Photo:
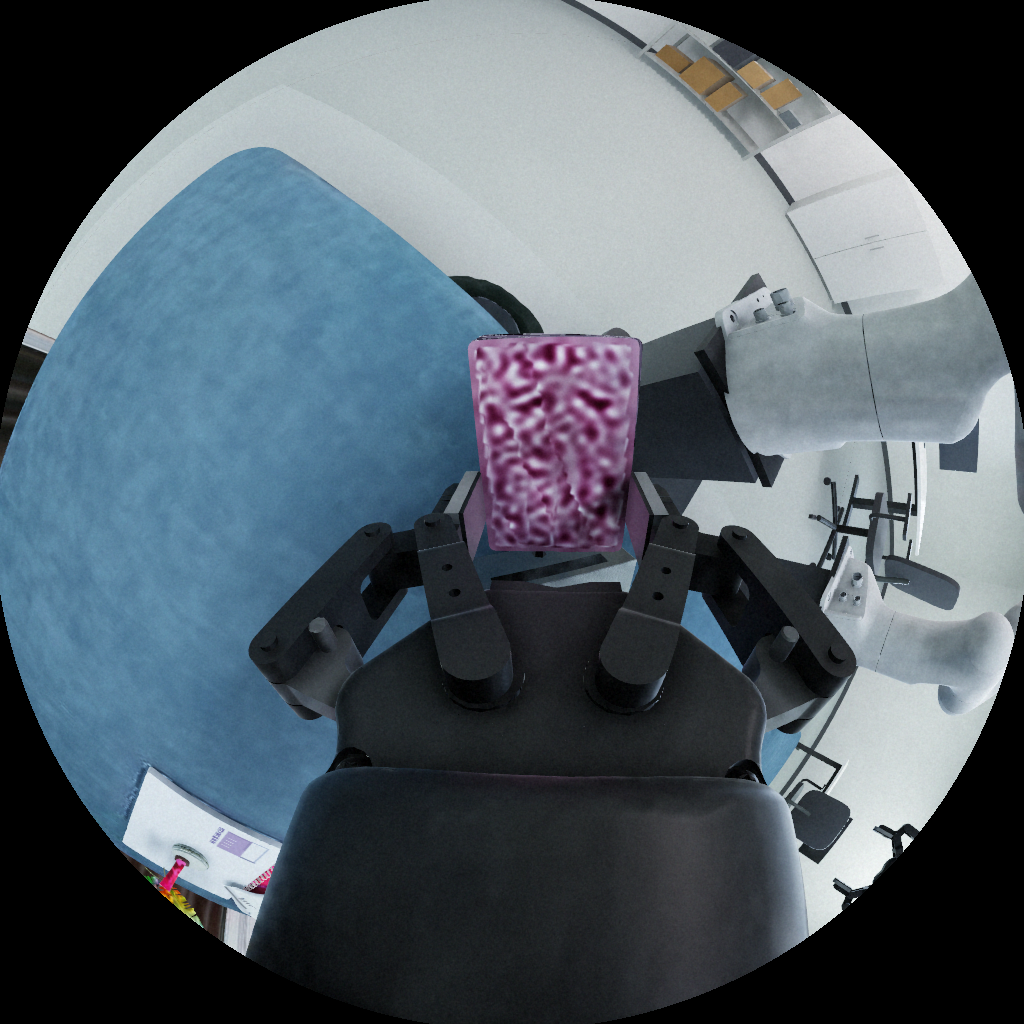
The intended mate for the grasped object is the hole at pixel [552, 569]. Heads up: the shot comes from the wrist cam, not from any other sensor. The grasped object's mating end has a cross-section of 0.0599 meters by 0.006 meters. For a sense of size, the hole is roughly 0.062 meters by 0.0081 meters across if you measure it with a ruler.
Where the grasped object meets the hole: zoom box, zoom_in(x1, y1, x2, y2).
zoom_in(330, 350, 720, 740)
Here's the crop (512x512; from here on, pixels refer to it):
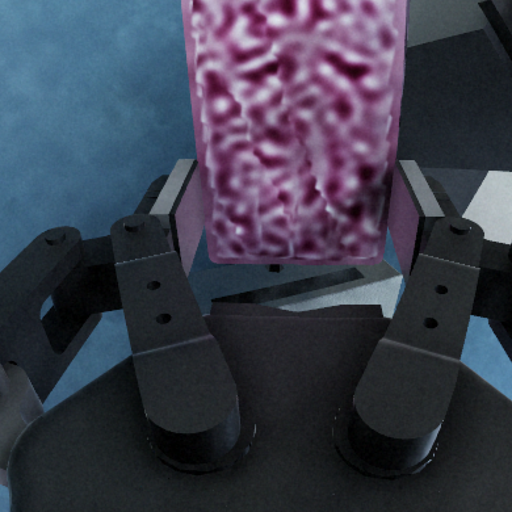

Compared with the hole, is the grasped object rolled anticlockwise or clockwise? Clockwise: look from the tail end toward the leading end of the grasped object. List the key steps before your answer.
Across its leading end, its midline runs from [212, 258] to [378, 261]
Matched to the hole, that would run from [216, 283] to [364, 238]
So it's rolled about 28° clockwise
Answer: clockwise

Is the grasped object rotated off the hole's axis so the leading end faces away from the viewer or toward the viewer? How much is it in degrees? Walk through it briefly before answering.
Leading end at [295, 260]
50 mm back along its center line: [298, 122]
If it were straight, that would be at [308, 117]
The difference has a component of 4.6 px toward the viewer
At about 0.85 px/mm, that's 4.6 / 0.85 = 5.4 mm
Its tail end leans asin(5.4 / 50) = 6° that way, so its leading end points away from the viewer
Answer: away, 6 deg

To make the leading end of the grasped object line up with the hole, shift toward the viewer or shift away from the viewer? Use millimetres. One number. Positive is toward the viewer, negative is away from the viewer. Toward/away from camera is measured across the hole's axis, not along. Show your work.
Leading end at [295, 260], hole at [292, 288]
Gap along the axis ≈ 16.0 mm
Pushed straight in, it lands at [291, 297]
Its miss has a component of 8.8 px toward the viewer
Scale that way ≈ 1.59 px/mm
Offset = 8.8 / 1.59 = 5.5 mm
Answer: -5.5

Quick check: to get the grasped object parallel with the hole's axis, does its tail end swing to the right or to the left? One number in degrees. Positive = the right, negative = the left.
3

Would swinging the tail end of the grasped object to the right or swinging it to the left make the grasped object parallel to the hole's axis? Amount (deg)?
right, 3 deg
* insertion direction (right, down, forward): [-0.03, 0.90, 0.44]
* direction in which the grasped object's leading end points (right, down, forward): [0.05, 0.85, 0.53]
